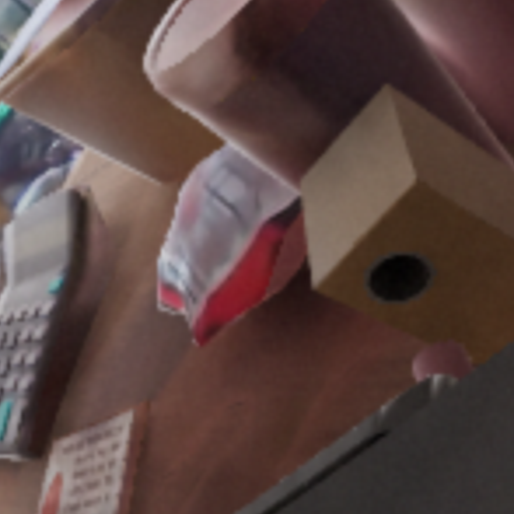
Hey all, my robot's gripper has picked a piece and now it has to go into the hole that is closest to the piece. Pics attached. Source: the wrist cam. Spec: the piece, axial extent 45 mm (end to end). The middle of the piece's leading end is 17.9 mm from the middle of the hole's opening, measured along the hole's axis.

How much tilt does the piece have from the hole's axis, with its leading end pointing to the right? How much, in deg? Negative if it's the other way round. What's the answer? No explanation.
-6
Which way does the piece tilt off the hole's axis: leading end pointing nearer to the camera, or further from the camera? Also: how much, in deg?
nearer, 4°
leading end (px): (438, 359)
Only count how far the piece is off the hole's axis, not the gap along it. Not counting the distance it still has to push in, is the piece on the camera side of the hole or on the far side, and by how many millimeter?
On the far side, 4.1 mm.
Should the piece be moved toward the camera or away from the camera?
toward the camera
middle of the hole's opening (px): (399, 278)
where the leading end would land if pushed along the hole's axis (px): (418, 290)
